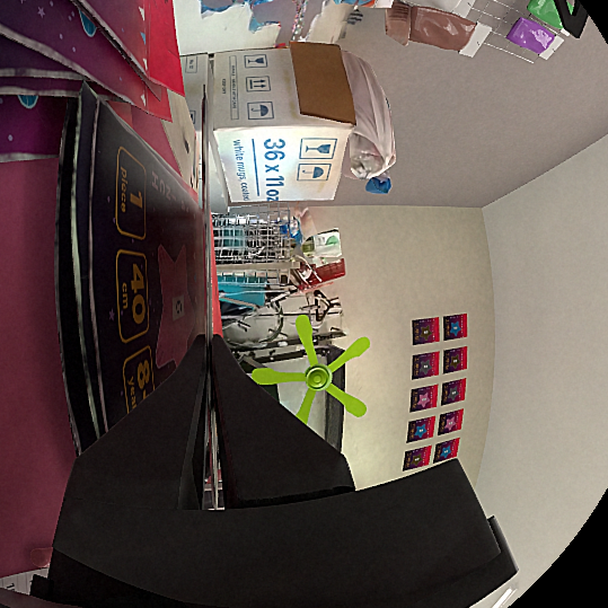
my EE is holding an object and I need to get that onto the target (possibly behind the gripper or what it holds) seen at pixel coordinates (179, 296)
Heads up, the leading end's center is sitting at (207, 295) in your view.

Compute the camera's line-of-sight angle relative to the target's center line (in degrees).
76°

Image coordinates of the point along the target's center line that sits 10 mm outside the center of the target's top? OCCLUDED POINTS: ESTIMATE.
(193, 296)

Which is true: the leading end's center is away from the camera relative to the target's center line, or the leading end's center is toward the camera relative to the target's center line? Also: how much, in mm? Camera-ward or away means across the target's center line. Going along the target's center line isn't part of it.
Can't tell exactly from this view: probably between 12.0 mm toward and 2.0 mm away. A closer look or another angle would help.

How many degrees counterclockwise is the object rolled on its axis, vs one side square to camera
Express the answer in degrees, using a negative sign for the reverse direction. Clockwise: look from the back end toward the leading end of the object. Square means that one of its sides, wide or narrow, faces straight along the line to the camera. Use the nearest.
3

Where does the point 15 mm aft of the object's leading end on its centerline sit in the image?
(230, 295)

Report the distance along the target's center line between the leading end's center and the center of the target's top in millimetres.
21.8 mm

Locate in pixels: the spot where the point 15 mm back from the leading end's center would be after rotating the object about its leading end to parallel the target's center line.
(230, 295)

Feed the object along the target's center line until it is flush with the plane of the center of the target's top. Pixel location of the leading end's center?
(176, 296)

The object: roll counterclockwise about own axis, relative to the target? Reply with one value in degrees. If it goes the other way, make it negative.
0

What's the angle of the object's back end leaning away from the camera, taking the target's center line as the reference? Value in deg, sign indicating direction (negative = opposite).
8
